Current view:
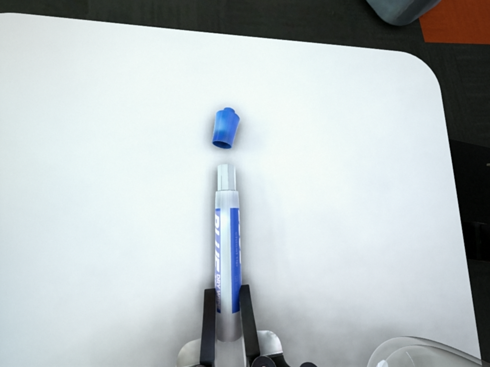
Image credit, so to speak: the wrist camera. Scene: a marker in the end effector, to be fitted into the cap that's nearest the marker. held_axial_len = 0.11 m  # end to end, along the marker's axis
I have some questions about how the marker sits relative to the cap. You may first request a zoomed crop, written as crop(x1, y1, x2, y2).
crop(170, 140, 270, 240)
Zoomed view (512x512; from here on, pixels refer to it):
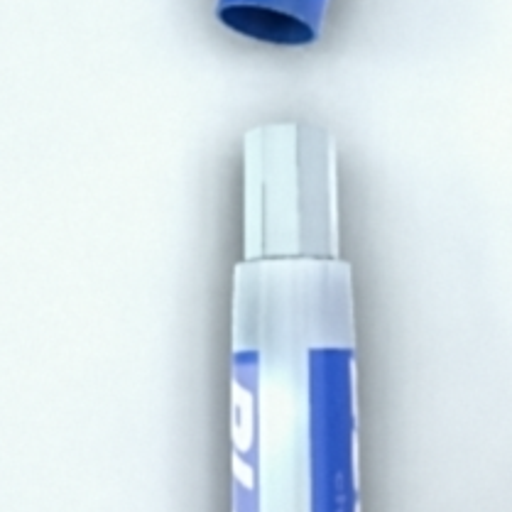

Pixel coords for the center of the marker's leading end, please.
(290, 135)

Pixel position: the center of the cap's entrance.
(267, 25)

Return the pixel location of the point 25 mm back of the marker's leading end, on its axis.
(292, 309)

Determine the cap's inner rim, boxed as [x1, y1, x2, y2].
[220, 4, 314, 44]

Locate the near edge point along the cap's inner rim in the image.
(269, 7)

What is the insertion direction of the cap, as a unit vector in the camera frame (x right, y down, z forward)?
[0.18, -0.97, 0.17]

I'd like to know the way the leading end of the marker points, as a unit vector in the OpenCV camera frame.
[-0.03, -0.99, 0.16]

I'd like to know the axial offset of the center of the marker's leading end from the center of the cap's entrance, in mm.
16.3 mm

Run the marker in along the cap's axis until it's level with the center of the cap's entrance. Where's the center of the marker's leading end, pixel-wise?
(312, 29)

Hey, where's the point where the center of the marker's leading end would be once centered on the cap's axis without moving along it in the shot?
(244, 129)

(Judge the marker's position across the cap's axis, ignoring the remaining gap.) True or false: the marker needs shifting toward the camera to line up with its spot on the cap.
False

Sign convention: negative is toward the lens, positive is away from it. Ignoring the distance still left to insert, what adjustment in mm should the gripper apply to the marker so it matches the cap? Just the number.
2.8

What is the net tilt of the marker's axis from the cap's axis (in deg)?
12.0°
